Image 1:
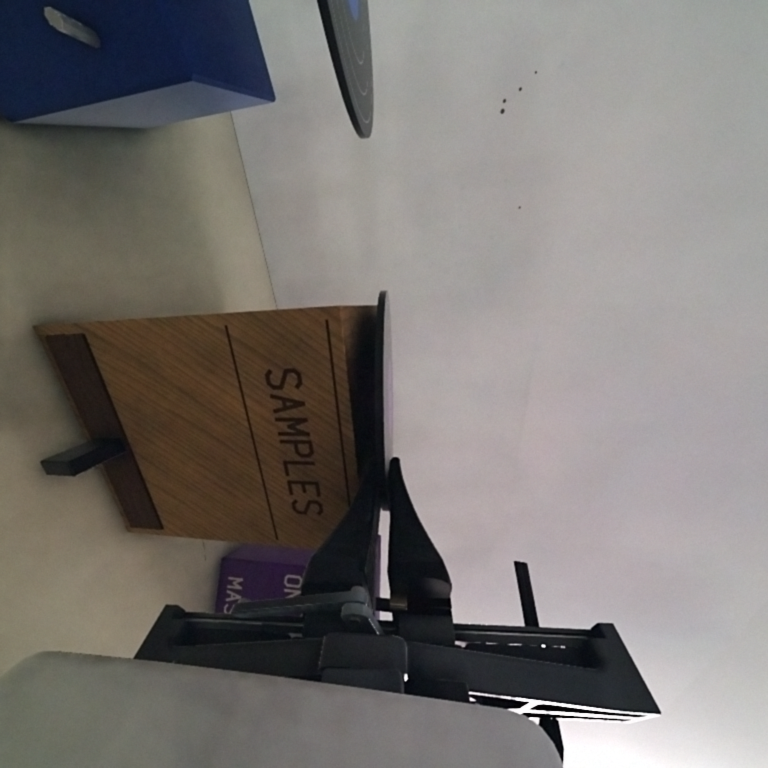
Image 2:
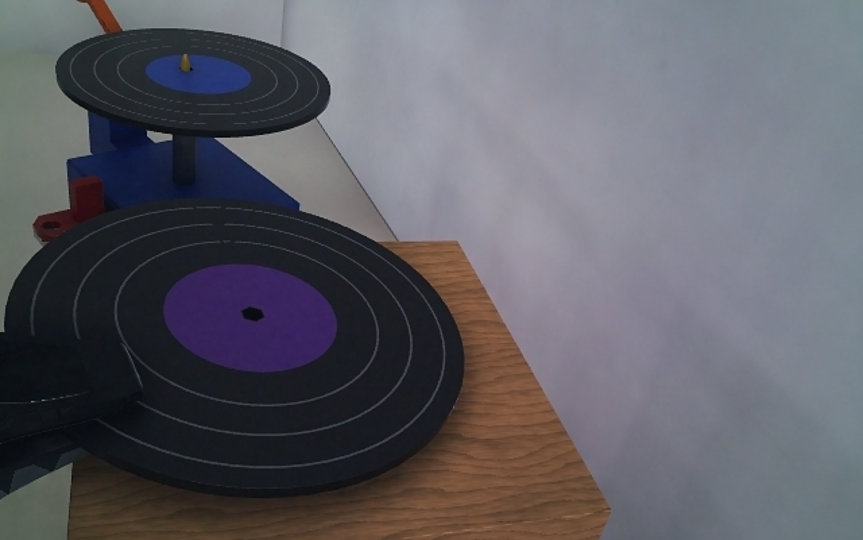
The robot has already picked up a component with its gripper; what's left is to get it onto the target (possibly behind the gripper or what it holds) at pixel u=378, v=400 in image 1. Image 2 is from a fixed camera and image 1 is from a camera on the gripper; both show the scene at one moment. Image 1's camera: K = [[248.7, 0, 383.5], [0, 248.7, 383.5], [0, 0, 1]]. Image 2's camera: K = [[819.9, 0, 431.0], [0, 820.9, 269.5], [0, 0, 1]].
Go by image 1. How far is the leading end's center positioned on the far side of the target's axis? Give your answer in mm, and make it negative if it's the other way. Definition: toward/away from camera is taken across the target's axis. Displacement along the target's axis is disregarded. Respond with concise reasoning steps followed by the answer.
Image 1: leading end at (384, 398), target at (378, 400)
Image 2: leading end at (251, 323), target at (319, 361)
Let g be the gap along the axis, d the offset away from image 1's camera, and s the offset downward in image 1
s ≈ -1.8 mm
In image 1 it looks 5.1 mm out along the axis: 0.98 g + 0.18 d = 5.1
In image 2 it looks -24.6 mm across the axis (right is positive): 0.99 d - 0.1 s = -24.6
Solving: g = 9.8 mm, d = -25.0 mm
Answer: -25.0
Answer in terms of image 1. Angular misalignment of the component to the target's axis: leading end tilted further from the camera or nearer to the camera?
nearer
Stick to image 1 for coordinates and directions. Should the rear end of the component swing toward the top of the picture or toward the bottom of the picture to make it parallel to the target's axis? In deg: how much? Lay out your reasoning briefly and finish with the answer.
Leading end at (384, 398)
10 mm back along its center line: (398, 397)
If it were straight, that would be at (398, 397)
The difference has a component of 0.1 px toward the top of the picture
At about 1.35 px/mm, that's 0.1 / 1.35 = 0.1 mm
Its rear end leans asin(0.1 / 10) = 1° that way, so its leading end points toward the bottom of the picture
Answer: down, 1°
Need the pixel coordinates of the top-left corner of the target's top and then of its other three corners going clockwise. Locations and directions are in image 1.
(339, 304), (385, 304), (392, 436), (366, 555)
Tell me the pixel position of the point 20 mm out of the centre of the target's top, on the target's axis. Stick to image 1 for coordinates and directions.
(401, 400)
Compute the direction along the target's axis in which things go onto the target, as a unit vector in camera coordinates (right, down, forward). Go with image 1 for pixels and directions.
[-0.99, 0.01, 0.15]
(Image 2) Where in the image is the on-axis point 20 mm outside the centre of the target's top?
(325, 315)
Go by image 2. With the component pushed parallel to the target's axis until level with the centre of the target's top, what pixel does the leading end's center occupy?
(249, 344)
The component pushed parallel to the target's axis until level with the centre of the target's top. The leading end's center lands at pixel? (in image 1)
(372, 398)
